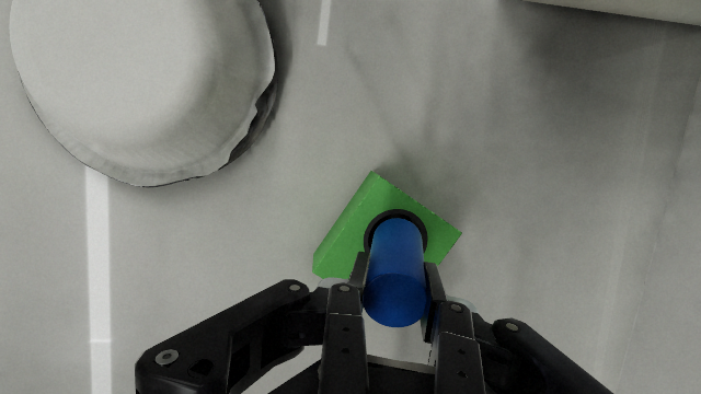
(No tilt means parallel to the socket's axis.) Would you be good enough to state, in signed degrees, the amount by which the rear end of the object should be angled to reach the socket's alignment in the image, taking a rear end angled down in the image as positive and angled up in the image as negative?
-9°

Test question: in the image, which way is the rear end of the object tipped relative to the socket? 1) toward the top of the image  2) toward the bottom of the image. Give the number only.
2

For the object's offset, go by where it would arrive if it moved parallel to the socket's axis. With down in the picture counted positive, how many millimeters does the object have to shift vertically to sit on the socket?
2.1 mm

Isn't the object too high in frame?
Yes

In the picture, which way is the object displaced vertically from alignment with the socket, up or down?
Up

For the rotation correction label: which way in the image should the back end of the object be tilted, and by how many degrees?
Right, 14°

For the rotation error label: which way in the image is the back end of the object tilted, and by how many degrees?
Left, 14°

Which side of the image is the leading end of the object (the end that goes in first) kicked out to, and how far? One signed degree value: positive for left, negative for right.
-14°
